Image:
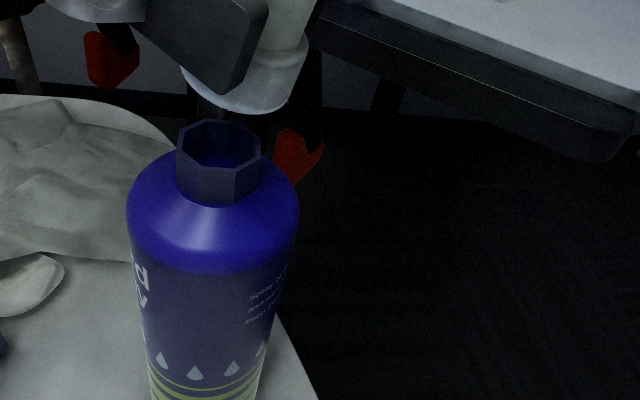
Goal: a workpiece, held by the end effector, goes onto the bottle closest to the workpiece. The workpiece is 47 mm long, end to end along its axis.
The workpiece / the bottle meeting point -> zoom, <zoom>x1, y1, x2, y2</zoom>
<zoom>130, 0, 350, 220</zoom>
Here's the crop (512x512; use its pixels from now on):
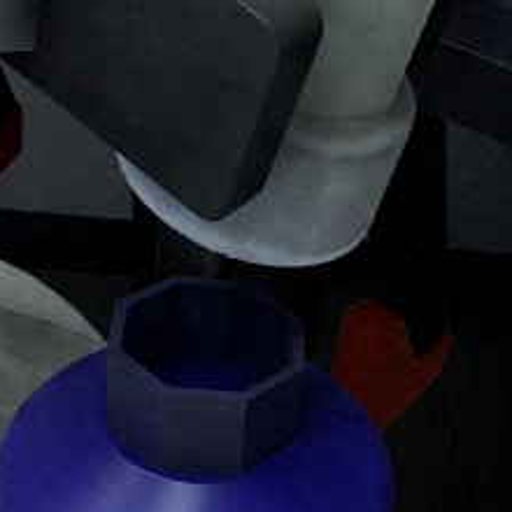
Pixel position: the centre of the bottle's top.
(209, 334)
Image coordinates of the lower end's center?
(249, 174)
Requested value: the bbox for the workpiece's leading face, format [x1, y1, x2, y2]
[115, 88, 370, 269]
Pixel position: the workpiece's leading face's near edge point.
(240, 262)
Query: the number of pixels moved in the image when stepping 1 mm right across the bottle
8.9
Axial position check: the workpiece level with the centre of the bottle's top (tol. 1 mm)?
No
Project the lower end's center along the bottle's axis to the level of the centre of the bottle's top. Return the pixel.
(239, 290)
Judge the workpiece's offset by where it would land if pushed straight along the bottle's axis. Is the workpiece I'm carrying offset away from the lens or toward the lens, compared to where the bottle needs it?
It's offset away from the lens.
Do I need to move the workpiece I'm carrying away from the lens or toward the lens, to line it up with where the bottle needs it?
I need to move it toward the lens.
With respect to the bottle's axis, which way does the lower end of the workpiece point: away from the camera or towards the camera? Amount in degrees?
Away, 8°
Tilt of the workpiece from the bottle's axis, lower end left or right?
Left
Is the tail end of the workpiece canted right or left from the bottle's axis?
Right
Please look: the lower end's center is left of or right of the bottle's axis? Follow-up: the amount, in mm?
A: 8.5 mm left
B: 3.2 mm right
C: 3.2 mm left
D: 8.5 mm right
B
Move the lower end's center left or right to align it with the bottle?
Left
